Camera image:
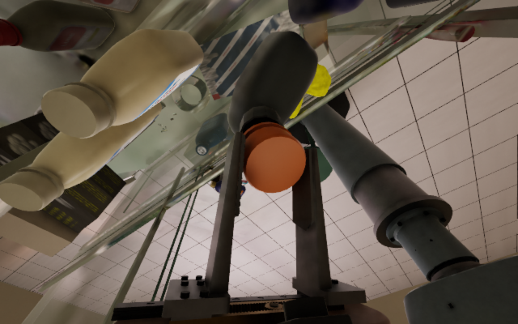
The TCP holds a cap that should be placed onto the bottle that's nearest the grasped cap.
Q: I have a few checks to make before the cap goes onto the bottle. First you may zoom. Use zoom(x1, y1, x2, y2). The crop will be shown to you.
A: zoom(230, 90, 340, 200)
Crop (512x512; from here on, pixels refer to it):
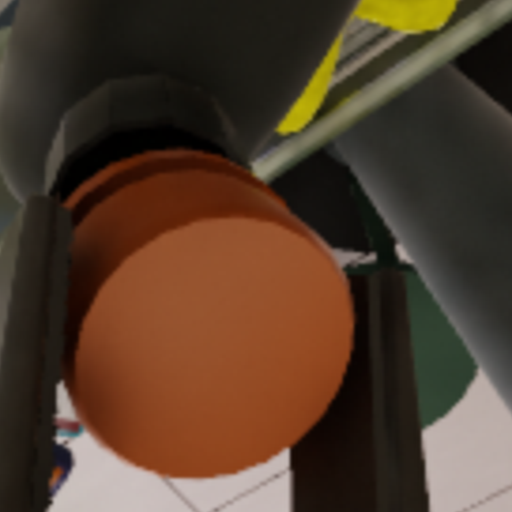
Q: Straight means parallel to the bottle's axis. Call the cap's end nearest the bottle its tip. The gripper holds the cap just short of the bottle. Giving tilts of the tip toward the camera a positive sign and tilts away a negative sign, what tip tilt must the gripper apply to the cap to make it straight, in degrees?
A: +6.8°
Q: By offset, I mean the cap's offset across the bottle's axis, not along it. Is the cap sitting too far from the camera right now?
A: Yes
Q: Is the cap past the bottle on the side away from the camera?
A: Yes
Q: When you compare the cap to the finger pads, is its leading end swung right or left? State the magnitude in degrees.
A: Right, 0.2°
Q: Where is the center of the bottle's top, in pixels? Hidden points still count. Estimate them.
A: (152, 223)
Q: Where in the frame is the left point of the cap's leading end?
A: (33, 316)
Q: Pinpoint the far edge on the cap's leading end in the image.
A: (188, 402)
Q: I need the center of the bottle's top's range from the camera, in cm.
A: 16.6 cm
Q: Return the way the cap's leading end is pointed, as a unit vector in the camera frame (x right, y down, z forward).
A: [-0.22, -0.40, 0.89]
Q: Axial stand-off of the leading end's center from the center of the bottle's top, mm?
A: 17 mm
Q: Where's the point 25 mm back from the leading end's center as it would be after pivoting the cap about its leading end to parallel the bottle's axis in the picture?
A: (181, 370)
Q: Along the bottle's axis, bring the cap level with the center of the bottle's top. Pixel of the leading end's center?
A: (160, 239)
